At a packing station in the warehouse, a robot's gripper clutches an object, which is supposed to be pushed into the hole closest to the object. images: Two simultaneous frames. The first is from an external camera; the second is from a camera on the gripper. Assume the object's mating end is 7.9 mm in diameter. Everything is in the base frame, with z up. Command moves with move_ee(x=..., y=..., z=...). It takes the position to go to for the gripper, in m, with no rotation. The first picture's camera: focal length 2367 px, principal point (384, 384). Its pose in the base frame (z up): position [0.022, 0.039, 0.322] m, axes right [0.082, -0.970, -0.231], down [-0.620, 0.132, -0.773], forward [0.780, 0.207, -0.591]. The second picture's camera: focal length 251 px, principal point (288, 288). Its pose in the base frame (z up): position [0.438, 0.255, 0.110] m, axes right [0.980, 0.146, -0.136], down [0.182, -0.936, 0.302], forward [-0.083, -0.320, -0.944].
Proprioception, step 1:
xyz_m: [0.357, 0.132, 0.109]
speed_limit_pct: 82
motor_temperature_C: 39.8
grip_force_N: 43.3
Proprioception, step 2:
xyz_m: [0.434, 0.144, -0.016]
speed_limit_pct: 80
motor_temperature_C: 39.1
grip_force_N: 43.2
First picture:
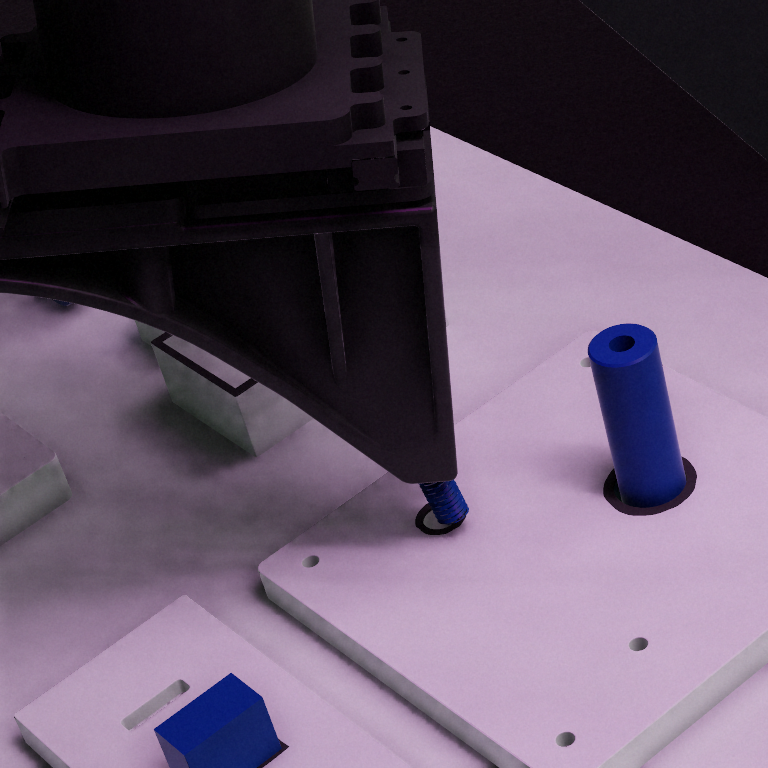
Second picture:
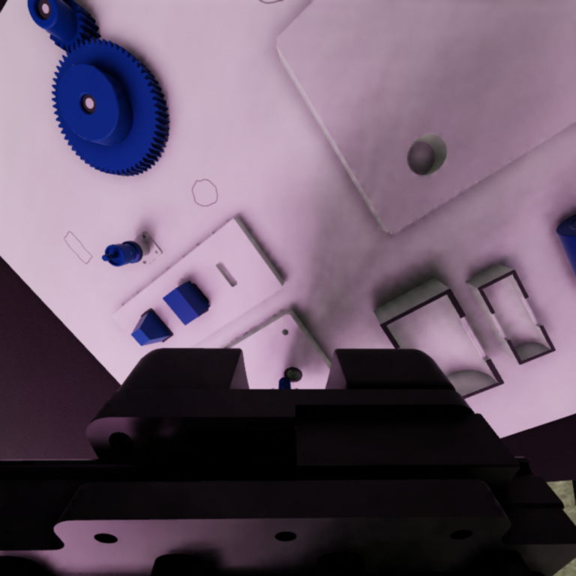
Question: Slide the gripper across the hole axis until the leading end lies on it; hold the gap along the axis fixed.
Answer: move_ee(x=0.439, y=0.148, z=-0.016)

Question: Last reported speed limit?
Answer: 80%
